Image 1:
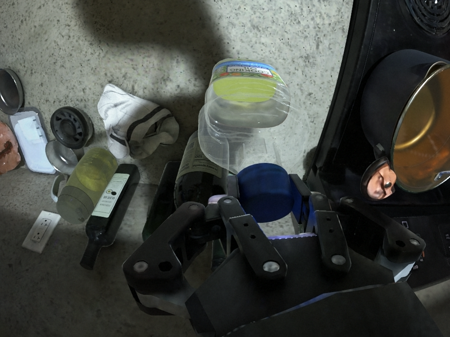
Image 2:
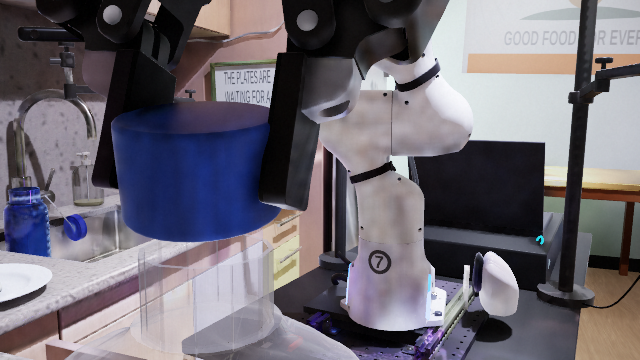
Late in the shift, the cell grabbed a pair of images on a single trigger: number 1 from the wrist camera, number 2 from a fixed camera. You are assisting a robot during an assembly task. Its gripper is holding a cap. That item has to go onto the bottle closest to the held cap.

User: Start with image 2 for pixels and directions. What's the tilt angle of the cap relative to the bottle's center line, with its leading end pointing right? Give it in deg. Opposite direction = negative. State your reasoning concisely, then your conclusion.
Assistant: Leading end at (205, 210)
20 mm back along its center line: (199, 138)
If it were straight, that would be at (203, 136)
The difference has a component of 3.5 px left
At about 3.92 px/mm, that's 3.5 / 3.92 = 0.9 mm
Its back end leans asin(0.9 / 20) = 3° that way, so its leading end points right
So: 3

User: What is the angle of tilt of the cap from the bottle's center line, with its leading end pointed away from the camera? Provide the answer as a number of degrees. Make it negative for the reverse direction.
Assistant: 11
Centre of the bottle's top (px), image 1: (260, 171)
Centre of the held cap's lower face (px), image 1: (261, 180)
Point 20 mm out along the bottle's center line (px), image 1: (262, 188)
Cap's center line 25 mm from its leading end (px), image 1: (265, 208)
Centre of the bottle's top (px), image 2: (206, 248)
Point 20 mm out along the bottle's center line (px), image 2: (205, 176)
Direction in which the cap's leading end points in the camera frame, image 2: [-0.01, 0.94, 0.33]
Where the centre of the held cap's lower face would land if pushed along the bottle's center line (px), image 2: (206, 248)
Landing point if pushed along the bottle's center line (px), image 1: (260, 171)

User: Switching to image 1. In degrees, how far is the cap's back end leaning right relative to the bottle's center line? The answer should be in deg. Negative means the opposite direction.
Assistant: 1

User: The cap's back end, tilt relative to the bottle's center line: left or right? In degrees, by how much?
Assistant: Right, 1°
